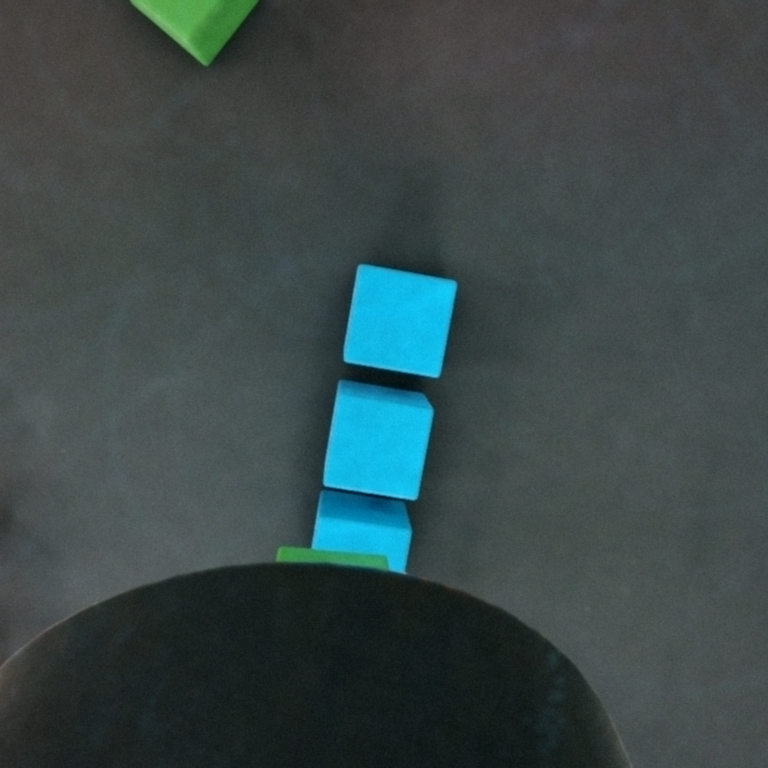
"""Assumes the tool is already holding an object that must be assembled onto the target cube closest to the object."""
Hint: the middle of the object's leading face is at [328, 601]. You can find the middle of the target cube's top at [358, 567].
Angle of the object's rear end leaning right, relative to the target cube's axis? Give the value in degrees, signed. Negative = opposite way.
0
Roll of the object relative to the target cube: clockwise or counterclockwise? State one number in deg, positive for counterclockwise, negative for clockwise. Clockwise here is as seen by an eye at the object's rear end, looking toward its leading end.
+4
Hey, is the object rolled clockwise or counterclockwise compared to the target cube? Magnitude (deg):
Counterclockwise, 4 degrees
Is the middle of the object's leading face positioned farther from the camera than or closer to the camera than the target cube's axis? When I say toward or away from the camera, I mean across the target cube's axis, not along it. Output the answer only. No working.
Closer
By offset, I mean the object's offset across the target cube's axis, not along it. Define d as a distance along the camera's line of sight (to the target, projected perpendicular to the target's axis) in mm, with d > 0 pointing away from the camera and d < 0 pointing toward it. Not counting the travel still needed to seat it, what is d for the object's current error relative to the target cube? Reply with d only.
-3
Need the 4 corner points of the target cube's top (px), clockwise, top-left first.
[318, 515], [412, 529], [396, 618], [303, 605]
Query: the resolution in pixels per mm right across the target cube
3.1
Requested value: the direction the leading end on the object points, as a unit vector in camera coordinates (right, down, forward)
[-0.05, -0.13, 0.99]
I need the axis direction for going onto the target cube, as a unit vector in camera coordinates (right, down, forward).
[-0.05, -0.15, 0.99]
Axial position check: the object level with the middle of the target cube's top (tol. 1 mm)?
No
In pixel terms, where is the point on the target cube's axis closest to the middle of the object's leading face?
[359, 609]
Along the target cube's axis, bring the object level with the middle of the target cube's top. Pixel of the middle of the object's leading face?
[330, 560]
